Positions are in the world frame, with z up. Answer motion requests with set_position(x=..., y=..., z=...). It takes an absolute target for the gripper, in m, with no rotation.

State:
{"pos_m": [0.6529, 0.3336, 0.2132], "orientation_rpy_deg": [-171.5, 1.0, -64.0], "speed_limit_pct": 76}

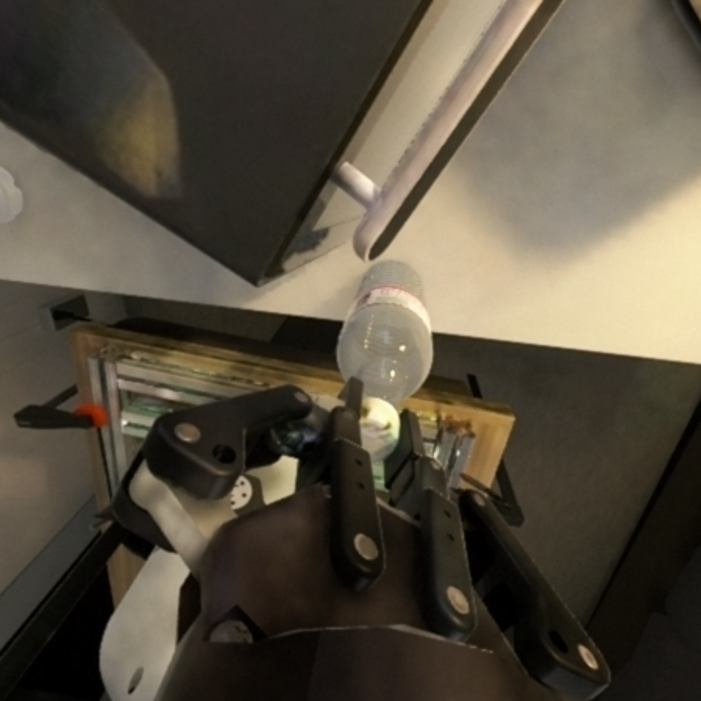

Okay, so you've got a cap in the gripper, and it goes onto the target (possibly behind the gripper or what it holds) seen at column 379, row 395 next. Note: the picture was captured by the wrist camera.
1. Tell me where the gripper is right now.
[0.6529, 0.3336, 0.2132]
